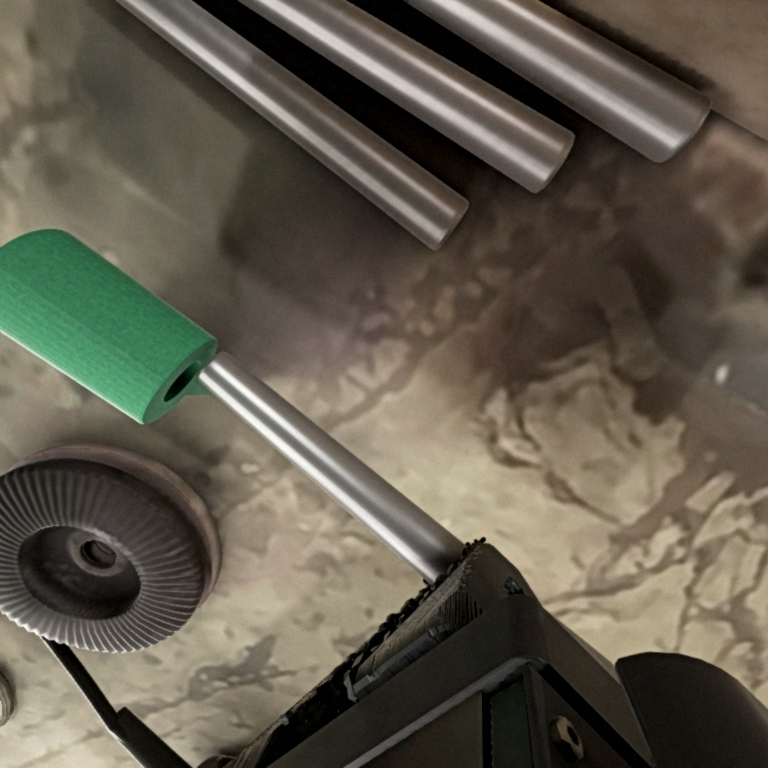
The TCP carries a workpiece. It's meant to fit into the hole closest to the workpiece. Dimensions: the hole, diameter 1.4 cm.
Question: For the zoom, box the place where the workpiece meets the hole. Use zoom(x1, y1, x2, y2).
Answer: zoom(120, 230, 370, 480)
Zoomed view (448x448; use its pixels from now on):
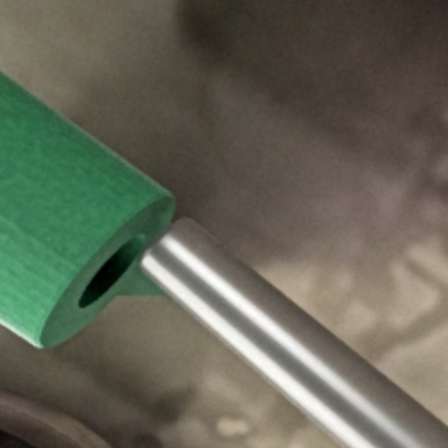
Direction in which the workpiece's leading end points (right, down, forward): [-0.74, -0.66, -0.11]

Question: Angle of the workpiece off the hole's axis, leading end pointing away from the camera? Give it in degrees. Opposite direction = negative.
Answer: 2

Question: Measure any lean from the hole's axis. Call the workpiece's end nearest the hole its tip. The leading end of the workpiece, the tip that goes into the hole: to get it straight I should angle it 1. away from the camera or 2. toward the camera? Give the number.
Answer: 2
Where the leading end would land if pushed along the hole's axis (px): (143, 227)
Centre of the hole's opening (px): (112, 271)
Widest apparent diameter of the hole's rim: 96 px
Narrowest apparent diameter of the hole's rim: 22 px
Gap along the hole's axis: 3.3 mm
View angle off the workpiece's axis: 77°
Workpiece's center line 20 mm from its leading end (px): (265, 326)

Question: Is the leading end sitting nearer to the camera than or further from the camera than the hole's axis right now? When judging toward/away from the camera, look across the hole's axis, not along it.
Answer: Nearer

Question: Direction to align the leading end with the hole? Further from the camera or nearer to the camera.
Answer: Further
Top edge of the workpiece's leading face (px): (187, 215)
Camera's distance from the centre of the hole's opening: 11.9 cm
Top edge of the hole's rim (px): (143, 235)
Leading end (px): (162, 240)
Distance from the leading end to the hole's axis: 8.6 mm
